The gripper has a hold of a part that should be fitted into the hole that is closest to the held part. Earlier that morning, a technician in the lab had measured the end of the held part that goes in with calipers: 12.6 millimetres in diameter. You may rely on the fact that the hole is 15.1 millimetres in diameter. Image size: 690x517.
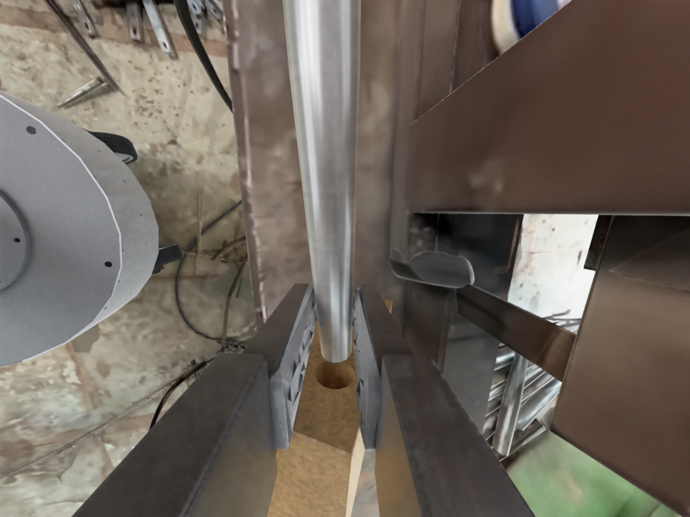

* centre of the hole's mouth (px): (334, 373)
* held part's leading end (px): (336, 353)
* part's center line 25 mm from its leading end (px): (334, 295)
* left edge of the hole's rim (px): (314, 371)
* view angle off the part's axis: 43°
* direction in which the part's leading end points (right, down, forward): [0.02, 0.92, 0.40]
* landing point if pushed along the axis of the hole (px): (334, 374)
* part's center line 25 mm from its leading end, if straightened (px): (341, 289)
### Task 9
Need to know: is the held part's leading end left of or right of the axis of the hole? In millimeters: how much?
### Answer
0 mm
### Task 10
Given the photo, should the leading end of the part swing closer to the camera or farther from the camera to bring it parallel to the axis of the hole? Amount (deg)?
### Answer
11° closer
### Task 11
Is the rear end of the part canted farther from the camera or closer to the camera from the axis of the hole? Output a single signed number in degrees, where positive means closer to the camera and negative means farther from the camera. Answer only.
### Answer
11
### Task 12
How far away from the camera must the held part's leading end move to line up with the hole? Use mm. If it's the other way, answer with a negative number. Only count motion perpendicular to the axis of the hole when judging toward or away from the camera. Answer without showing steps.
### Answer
0
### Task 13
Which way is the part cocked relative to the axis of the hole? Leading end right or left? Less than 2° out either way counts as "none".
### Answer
right
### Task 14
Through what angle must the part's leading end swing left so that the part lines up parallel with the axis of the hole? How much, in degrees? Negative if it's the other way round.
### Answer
5
